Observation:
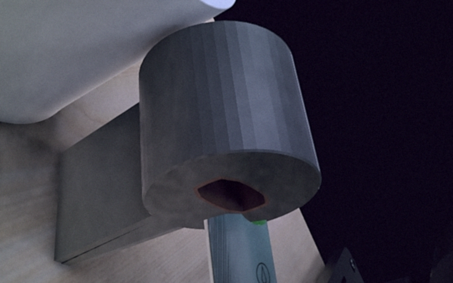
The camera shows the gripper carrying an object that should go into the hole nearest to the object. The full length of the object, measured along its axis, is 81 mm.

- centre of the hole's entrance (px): (233, 196)
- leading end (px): (237, 221)
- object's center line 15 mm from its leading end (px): (244, 272)
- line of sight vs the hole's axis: 65°
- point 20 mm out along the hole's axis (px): (241, 258)
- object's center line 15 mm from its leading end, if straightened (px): (243, 270)
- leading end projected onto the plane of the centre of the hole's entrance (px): (233, 192)
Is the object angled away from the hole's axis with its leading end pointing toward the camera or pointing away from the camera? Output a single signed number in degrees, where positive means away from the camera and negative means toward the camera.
-10
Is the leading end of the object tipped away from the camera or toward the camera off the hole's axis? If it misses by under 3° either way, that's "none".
toward
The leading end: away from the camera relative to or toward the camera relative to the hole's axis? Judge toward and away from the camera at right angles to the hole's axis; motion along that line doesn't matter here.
toward
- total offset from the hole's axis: 3.0 mm
